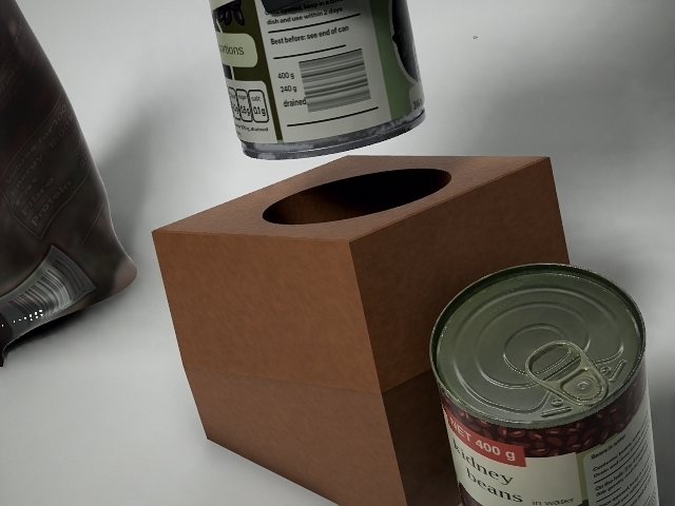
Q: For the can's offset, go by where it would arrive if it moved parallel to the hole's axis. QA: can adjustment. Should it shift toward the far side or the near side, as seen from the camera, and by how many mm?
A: Near side, 4.2 mm

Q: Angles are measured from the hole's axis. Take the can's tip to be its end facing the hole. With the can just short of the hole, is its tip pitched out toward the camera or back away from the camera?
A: Back away from the camera

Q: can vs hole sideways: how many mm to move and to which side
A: 3.5 mm, right

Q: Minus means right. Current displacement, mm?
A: 3.5 mm

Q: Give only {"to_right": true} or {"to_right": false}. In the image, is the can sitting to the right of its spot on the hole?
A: {"to_right": false}
